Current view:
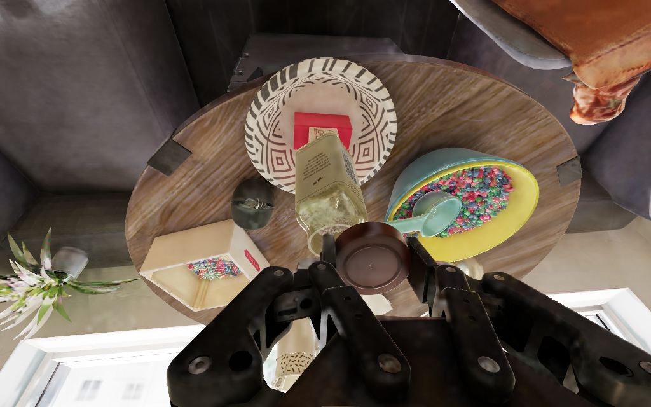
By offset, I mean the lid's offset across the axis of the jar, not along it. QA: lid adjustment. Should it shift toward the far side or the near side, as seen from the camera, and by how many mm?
Far side, 10.9 mm
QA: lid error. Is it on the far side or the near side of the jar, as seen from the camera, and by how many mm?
Near side, 10.9 mm
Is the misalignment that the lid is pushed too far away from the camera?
No
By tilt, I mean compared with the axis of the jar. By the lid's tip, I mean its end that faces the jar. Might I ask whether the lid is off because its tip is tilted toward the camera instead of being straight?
No
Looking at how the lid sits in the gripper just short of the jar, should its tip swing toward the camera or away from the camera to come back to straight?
Its tip should swing 15° toward the camera.
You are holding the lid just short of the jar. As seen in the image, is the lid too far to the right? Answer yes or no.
Yes
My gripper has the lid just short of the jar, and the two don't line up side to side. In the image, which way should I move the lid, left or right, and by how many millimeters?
Left, 19.4 mm
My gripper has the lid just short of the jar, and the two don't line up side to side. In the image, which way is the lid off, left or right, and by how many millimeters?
Right, 19.4 mm
